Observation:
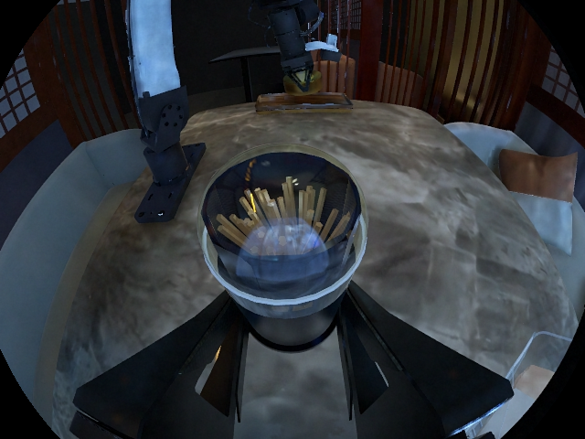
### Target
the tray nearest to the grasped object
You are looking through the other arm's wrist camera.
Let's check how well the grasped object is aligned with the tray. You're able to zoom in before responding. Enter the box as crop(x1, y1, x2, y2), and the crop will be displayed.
crop(200, 30, 370, 200)
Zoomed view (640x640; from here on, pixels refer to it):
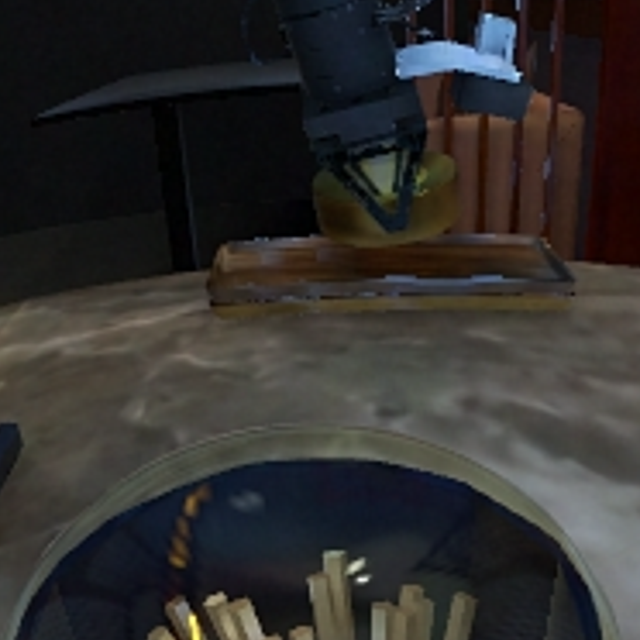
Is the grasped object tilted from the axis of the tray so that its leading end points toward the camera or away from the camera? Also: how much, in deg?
away, 11.3°
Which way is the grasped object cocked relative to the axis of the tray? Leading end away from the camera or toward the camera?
away
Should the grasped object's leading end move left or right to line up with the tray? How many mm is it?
Can't tell exactly from this view: probably between 9 mm left and 2 mm right. I'd look again from closer, or from another side.
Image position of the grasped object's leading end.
[391, 215]
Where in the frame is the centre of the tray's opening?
[388, 254]
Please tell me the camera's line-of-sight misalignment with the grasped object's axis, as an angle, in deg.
64.8°
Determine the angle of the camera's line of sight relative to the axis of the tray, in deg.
73.3°
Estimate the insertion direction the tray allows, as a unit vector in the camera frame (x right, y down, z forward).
[0.03, 0.66, 0.75]
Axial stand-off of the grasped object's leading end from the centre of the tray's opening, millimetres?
Unclear from this far: roughly 0 to 38 mm. A closer look would settle it.
